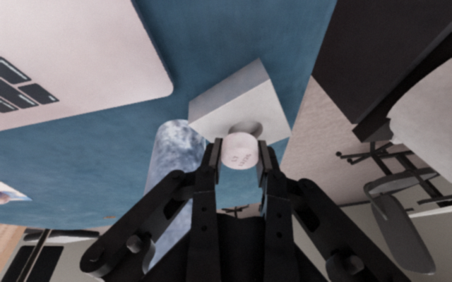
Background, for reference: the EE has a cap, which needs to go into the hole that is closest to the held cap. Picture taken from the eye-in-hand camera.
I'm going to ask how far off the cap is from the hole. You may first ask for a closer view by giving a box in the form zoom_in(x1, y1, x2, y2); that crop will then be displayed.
zoom_in(160, 80, 260, 180)
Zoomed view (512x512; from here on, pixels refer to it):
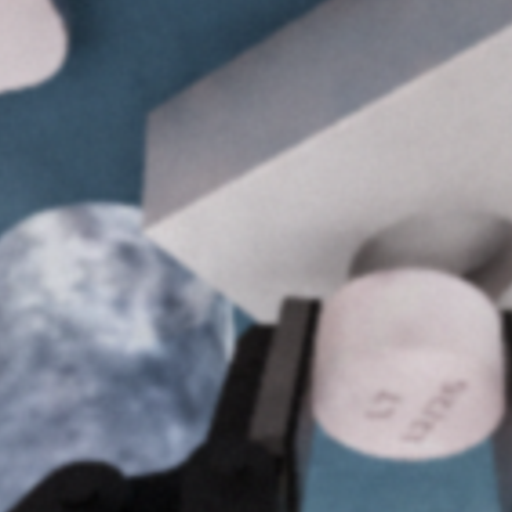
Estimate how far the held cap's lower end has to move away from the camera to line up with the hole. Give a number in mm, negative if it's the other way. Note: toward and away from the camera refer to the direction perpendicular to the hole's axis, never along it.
5
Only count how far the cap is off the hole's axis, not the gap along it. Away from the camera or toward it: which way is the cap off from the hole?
toward
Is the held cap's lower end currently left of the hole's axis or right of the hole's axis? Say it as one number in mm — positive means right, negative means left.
-8
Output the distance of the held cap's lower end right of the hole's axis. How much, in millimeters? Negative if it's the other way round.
-8
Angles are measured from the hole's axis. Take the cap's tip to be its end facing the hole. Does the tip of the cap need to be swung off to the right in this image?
No.
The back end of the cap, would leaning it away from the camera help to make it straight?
Yes
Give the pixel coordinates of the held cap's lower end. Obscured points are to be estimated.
[408, 330]
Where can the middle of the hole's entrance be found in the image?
[437, 270]
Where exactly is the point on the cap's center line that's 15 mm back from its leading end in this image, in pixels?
[407, 400]
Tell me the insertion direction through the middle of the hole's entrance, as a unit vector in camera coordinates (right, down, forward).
[-0.11, -0.80, 0.59]
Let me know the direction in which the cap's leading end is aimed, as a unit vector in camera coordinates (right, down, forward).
[0.07, -0.75, 0.66]
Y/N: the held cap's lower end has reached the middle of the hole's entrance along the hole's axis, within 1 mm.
no
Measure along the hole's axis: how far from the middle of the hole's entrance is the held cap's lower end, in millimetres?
16 mm
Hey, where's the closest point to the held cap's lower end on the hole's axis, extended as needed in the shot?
[453, 336]
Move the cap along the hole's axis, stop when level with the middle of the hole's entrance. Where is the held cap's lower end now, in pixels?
[394, 264]
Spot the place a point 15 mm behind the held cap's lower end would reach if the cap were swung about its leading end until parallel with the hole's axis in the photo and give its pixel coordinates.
[423, 403]
